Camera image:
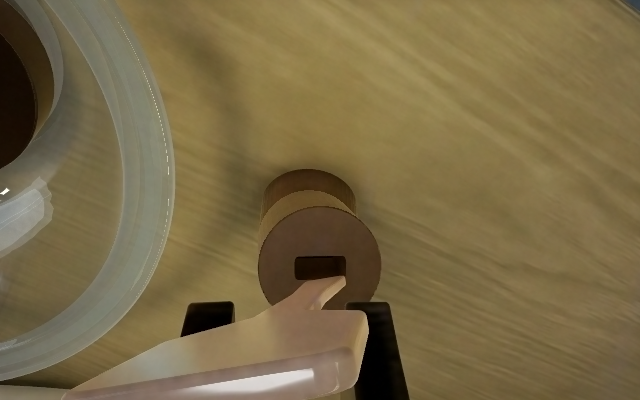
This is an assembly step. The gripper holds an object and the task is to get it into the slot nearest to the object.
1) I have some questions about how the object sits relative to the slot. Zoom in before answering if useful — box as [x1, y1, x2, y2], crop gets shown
[270, 240, 380, 350]
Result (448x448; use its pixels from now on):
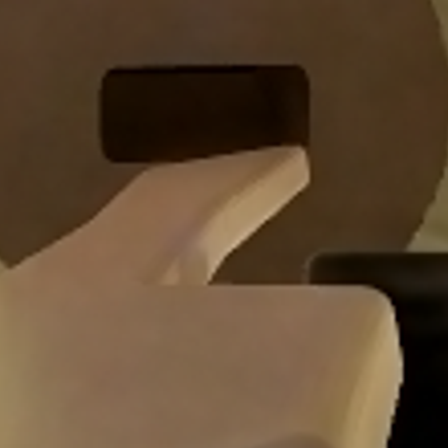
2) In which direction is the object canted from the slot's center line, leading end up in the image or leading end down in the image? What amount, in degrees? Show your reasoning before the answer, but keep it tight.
Leading end at [227, 176]
50 mm back along its center line: [169, 227]
If it were straight, that would be at [322, 406]
The difference has a component of 173.9 px up in the image
At about 18.57 px/mm, that's 173.9 / 18.57 = 9.4 mm
Its tail end leans asin(9.4 / 50) = 11° that way, so its leading end points down in the image
Final answer: 11° down
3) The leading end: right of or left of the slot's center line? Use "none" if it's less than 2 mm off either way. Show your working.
Leading end at [227, 176], slot at [205, 113]
Gap along the axis ≈ 16.9 mm
Pushed straight in, it lands at [205, 122]
Its miss has a component of 0.1 px right
Scale that way ≈ 13.04 px/mm
Offset = 0.1 / 13.04 = 0.0 mm
Final answer: none
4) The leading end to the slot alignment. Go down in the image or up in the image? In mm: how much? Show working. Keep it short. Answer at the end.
Leading end at [227, 176], slot at [205, 113]
Gap along the axis ≈ 16.9 mm
Pushed straight in, it lands at [205, 122]
Its miss has a component of 9.1 px down in the image
Scale that way ≈ 12.84 px/mm
Offset = 9.1 / 12.84 = 0.7 mm
Final answer: 0.7 mm up
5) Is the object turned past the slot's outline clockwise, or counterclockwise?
counterclockwise
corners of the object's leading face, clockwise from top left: [148, 167], [299, 142], [306, 185], [155, 209]
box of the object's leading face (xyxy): [148, 142, 306, 209]
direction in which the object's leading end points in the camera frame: [0.07, 0.07, 1.00]
